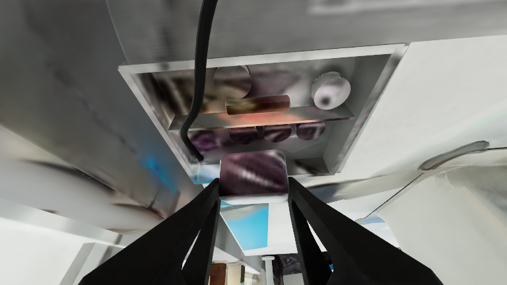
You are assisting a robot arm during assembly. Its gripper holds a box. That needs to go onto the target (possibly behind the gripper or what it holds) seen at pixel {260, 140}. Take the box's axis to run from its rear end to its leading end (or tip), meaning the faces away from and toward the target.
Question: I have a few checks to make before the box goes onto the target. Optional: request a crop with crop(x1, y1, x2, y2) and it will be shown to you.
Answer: crop(130, 0, 410, 280)
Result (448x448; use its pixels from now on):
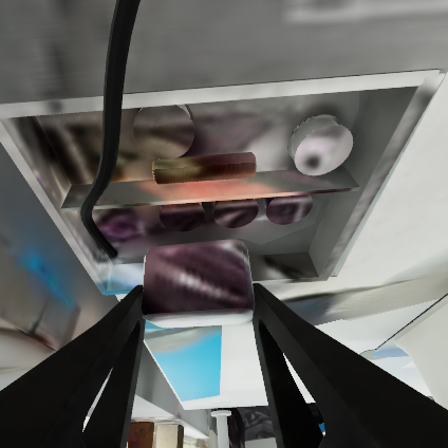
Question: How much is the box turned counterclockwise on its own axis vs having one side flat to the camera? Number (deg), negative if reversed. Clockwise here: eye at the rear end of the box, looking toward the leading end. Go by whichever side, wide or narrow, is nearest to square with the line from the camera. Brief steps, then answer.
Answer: Across its leading end, its midline runs from (153, 258) to (244, 249)
Square to the camera, that would run from (151, 255) to (244, 252)
So it's rolled about 9° counterclockwise
=> 9
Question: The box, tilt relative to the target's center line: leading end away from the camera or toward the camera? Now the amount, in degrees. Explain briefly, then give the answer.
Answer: Leading end at (197, 253)
30 mm back along its center line: (199, 316)
If it were straight, that would be at (200, 311)
The difference has a component of 6.8 px away from the camera
At about 1.04 px/mm, that's 6.8 / 1.04 = 6.5 mm
Its rear end leans asin(6.5 / 30) = 13° that way, so its leading end points toward the camera
=> 13° toward
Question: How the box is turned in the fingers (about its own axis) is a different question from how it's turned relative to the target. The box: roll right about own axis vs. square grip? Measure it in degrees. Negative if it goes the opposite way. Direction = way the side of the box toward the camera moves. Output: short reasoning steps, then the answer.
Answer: Across its leading end, its midline runs from (153, 258) to (244, 249)
Square in the fingers, that would run from (151, 254) to (244, 252)
So it's rolled about 10° left
=> -10
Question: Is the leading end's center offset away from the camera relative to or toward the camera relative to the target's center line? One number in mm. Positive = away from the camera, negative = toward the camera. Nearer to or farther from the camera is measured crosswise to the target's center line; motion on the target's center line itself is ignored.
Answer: 4.3
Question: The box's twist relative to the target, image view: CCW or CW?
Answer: CCW
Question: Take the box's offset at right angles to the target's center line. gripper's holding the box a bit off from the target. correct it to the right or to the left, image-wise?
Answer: to the right
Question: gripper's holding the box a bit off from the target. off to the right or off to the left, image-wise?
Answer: to the left
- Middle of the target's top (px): (208, 225)
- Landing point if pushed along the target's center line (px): (196, 231)
